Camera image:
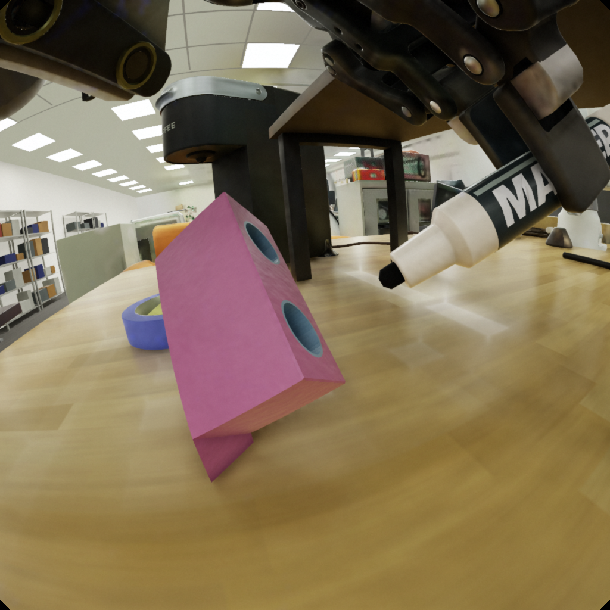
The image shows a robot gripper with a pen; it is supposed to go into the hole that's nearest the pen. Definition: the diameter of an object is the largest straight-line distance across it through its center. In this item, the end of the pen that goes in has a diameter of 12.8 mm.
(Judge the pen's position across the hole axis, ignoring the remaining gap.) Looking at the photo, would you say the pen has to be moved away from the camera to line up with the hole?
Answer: Yes

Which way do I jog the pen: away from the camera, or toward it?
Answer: away

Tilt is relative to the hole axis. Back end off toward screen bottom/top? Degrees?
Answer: Toward screen bottom, 3°

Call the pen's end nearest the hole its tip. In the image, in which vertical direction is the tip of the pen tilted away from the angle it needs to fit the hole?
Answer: Up

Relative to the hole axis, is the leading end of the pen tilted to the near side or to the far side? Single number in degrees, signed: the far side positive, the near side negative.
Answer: 0

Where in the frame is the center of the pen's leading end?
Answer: [380, 282]

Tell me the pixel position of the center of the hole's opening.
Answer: [302, 328]

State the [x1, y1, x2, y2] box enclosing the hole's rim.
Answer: [283, 302, 320, 354]

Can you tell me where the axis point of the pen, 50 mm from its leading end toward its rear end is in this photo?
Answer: [524, 192]

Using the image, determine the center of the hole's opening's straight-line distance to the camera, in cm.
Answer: 8.6 cm

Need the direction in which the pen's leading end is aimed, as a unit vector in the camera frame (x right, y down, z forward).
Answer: [-0.82, 0.51, 0.26]

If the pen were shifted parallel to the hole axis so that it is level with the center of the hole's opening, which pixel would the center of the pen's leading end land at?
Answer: [300, 336]
